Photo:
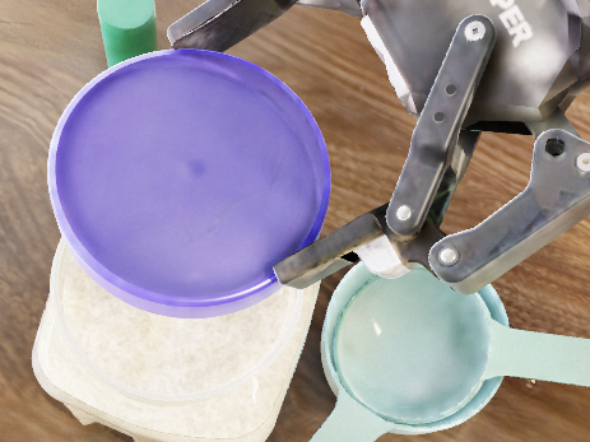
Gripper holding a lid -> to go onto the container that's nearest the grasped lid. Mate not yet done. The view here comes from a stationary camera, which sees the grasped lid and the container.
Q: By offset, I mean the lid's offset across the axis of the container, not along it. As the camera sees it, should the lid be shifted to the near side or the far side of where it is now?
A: the near side

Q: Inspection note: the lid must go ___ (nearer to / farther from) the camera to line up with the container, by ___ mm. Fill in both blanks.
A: Nearer to, 28 mm

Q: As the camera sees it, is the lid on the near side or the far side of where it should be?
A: the far side

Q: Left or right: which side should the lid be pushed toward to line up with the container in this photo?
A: left

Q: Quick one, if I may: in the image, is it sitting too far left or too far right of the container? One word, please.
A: right
